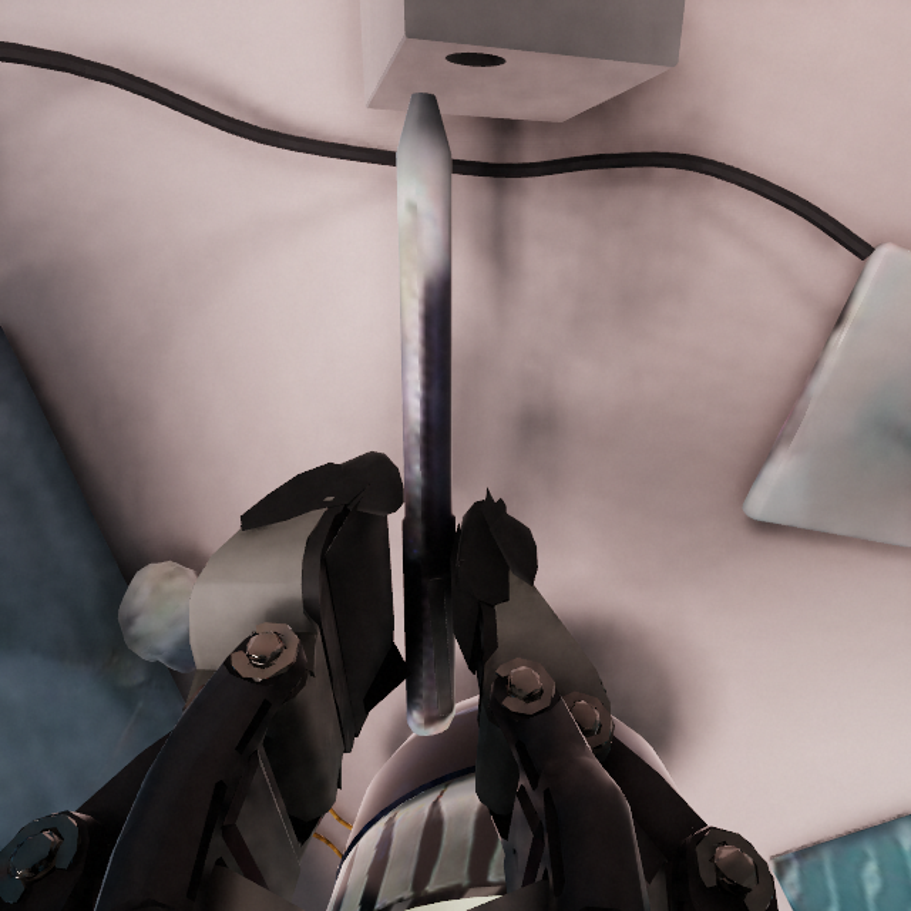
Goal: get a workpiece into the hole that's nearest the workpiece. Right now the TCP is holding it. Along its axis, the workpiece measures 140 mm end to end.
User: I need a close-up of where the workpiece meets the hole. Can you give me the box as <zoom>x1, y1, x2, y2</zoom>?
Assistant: <zoom>260, 10, 560, 310</zoom>
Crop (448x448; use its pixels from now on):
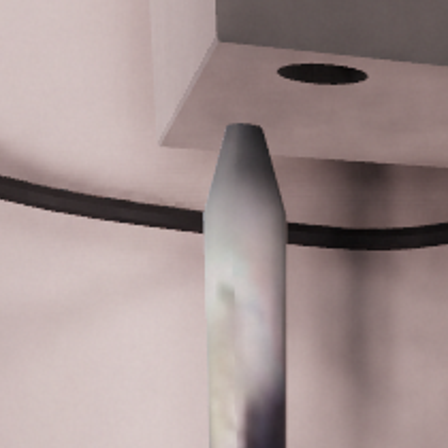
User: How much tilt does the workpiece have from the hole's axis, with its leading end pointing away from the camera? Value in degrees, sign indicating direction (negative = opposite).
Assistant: 6
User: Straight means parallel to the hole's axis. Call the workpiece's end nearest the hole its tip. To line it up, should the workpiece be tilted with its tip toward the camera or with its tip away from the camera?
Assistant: Tilt it 6° with its tip toward the camera.
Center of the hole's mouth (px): (322, 74)
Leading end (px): (244, 127)
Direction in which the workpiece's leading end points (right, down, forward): [0.00, -0.97, -0.23]
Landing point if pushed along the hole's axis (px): (243, 73)
